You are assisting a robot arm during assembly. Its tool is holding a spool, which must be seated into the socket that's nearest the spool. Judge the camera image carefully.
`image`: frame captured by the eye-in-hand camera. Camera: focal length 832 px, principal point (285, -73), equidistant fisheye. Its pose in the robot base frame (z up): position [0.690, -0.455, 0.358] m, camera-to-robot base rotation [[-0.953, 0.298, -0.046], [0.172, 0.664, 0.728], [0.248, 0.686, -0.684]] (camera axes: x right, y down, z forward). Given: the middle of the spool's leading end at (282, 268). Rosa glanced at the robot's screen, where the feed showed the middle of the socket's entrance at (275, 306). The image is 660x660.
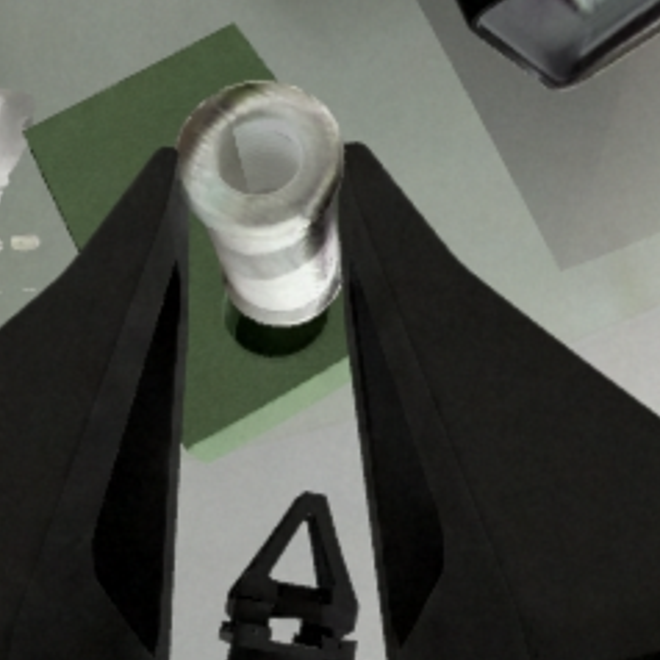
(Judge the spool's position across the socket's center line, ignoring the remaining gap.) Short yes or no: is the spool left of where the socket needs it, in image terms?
No
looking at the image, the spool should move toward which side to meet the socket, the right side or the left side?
the left side
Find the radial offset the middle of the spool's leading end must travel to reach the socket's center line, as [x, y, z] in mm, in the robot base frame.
[3.6, -0.3, -5.6]
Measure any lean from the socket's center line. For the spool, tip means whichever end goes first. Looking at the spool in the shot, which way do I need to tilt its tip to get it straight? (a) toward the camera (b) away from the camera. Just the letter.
a
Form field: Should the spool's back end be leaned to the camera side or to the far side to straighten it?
The back end should be leaned 3.6° to the far side.
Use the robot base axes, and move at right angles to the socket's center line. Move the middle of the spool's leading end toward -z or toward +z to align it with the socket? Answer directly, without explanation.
-z
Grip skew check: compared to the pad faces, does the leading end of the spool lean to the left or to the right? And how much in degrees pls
4.3° right
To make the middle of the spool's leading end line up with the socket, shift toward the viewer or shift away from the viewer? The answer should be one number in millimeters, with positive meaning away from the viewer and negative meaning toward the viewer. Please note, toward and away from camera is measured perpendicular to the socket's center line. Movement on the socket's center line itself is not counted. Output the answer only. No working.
5.6
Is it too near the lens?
Yes
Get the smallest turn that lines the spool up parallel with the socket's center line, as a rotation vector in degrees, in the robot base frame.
[4, 0, 0]
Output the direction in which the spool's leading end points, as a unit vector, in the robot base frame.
[0.09, 0.99, -0.06]
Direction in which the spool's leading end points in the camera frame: [0.07, 0.64, 0.76]
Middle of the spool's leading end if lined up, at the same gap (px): (255, 246)
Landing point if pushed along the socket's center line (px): (298, 325)
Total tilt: 3.6°
